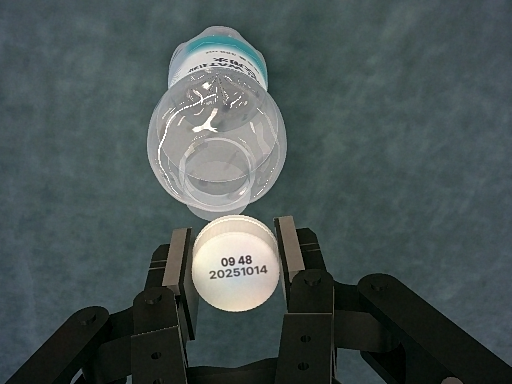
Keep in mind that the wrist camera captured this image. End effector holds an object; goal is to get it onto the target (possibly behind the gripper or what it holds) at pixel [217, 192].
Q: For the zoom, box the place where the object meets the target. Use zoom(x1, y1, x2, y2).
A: zoom(110, 160, 320, 370)
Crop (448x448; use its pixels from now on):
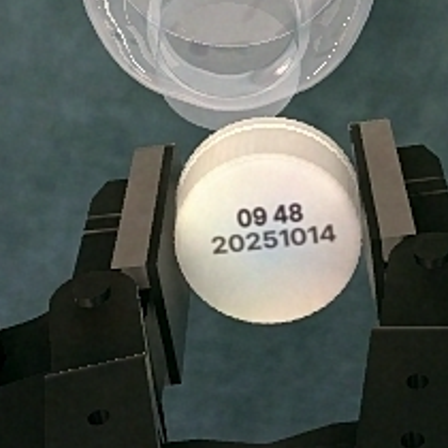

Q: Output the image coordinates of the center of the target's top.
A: x=228, y=68

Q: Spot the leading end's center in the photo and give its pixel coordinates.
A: x=268, y=203

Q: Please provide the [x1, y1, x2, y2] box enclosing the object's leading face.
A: [176, 116, 361, 285]

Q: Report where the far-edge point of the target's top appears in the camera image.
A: x=230, y=131

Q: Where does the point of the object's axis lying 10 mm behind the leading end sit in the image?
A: x=268, y=229

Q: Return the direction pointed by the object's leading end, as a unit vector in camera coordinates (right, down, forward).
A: [-0.03, -0.31, 0.95]

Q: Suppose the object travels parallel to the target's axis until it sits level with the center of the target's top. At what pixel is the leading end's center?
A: x=266, y=147

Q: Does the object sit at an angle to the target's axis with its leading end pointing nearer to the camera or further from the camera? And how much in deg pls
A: 9.5° further

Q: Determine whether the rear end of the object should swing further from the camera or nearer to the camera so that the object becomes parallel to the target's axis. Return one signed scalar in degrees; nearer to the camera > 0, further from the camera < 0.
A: -9.5

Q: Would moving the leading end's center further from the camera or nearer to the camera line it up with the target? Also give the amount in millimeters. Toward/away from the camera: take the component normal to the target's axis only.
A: 15.9 mm nearer

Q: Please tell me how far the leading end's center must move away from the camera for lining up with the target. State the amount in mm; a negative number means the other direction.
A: -15.9
